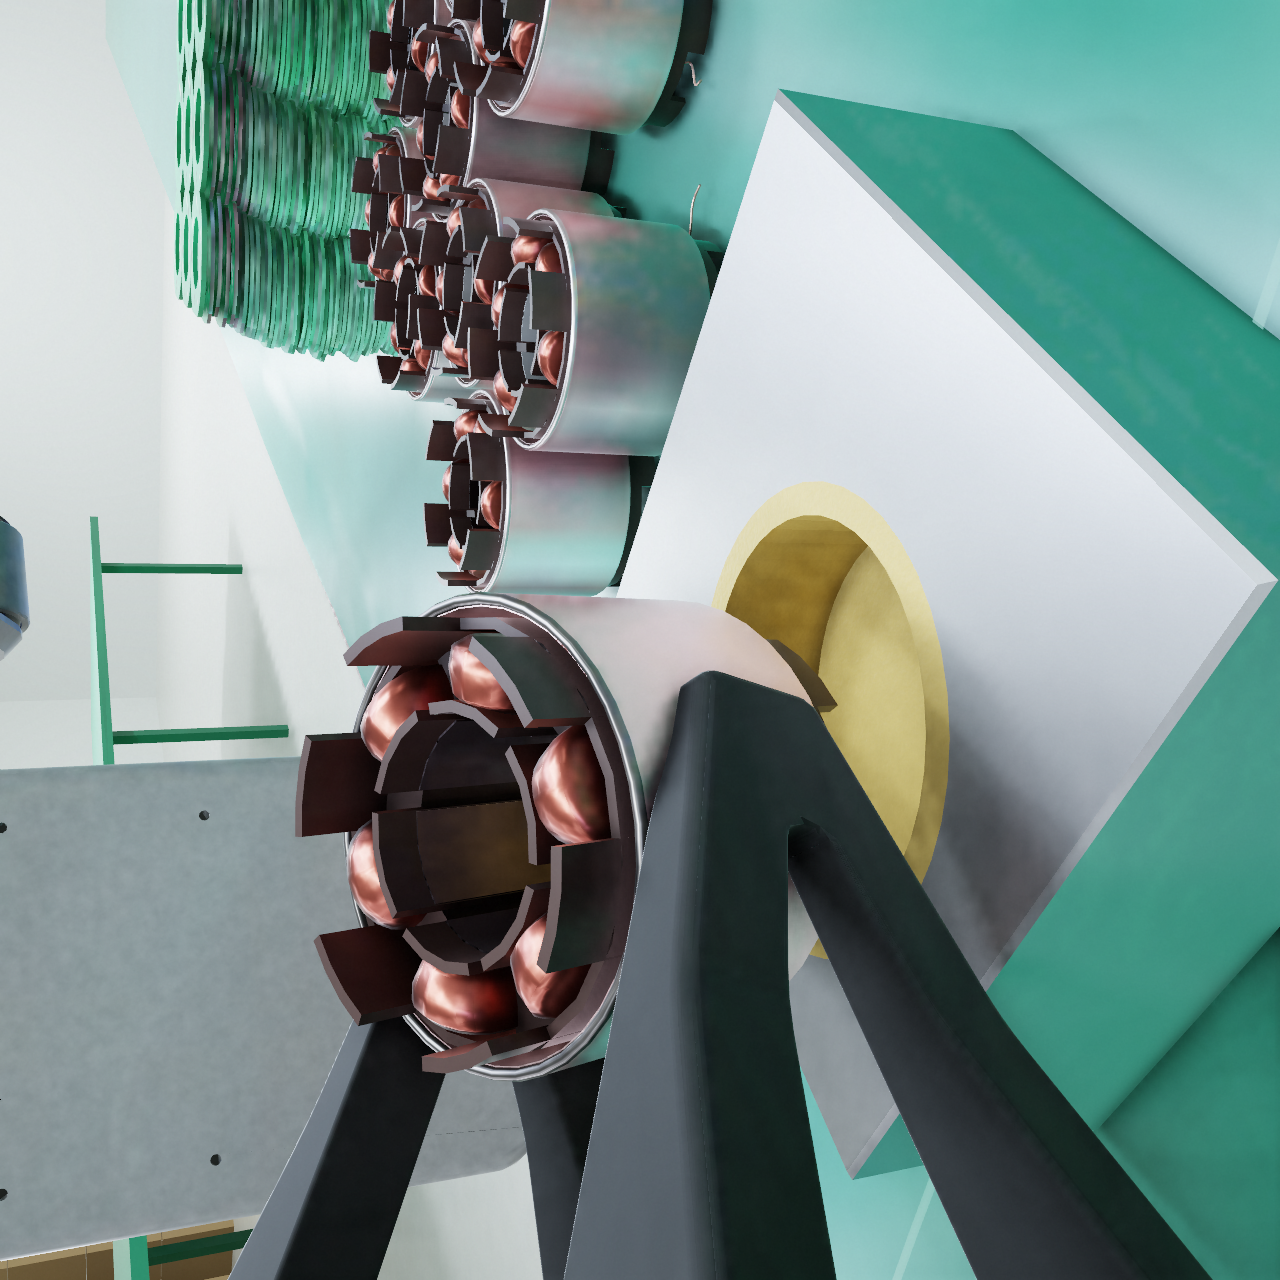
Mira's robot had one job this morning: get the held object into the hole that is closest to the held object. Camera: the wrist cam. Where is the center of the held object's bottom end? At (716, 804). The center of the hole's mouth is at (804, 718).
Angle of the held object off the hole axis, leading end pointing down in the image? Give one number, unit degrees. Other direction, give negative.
-1.2
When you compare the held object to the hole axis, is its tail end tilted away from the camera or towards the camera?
Towards
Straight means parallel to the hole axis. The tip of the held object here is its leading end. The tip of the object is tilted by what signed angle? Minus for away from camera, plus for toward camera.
-21.3°
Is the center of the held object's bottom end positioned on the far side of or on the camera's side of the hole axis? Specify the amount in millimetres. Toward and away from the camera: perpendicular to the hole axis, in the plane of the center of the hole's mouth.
Camera's side, 4.2 mm
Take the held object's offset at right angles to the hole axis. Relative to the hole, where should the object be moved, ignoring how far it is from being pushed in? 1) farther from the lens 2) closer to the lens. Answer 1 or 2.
1
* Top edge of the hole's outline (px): (790, 518)
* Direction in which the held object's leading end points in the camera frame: [0.71, 0.01, 0.71]
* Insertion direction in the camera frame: [0.92, -0.01, 0.40]
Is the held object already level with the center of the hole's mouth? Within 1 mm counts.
No
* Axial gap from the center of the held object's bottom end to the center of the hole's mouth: 14.5 mm
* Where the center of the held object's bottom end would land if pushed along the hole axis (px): (828, 796)
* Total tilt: 21.3°
